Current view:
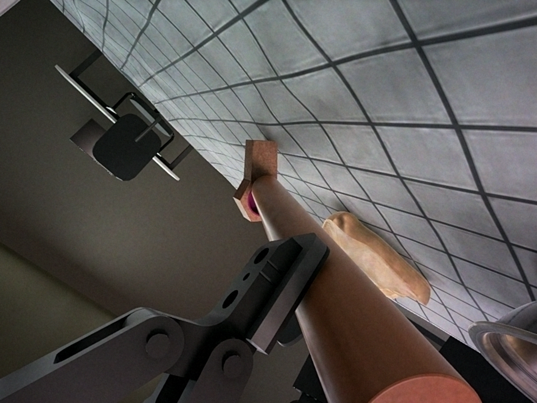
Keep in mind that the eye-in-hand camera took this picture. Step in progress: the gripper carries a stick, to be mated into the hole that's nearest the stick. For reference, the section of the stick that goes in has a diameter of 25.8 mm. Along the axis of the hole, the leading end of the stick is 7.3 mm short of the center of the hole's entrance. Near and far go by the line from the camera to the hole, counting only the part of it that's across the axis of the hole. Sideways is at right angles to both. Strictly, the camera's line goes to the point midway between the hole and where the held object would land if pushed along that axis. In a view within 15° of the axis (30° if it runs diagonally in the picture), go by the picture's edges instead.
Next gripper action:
Swing the stick's rear end 8° up in the image and 16° away from the camera, pivoting on its leading end. Shift the stick 8.5 mm down in the image and 4.5 mm away from the camera. Then push it straight in.
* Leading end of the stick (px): x=266, y=190
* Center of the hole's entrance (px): x=263, y=199
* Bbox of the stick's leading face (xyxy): [251, 175, 281, 204]
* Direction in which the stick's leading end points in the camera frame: [-0.12, -0.21, 0.97]
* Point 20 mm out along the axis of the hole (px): x=273, y=204
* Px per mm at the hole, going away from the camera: 1.0
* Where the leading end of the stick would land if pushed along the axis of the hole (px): x=263, y=189
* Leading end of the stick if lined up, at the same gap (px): x=267, y=201
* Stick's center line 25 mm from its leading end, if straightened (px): x=279, y=195
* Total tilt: 17°
